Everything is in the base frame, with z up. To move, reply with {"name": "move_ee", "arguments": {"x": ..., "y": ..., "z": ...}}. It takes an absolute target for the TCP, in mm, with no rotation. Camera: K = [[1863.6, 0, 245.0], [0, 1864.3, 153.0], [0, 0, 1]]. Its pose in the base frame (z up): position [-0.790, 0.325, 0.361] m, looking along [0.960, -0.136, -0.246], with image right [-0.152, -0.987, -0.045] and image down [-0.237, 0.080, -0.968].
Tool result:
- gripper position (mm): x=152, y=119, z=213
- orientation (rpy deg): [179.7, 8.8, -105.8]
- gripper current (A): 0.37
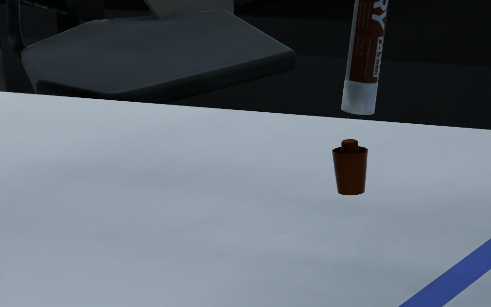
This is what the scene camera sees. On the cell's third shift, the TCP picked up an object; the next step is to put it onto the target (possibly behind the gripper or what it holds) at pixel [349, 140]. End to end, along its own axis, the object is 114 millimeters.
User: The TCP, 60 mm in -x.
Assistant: {"name": "move_ee", "arguments": {"x": 92, "y": 119, "z": 213}}
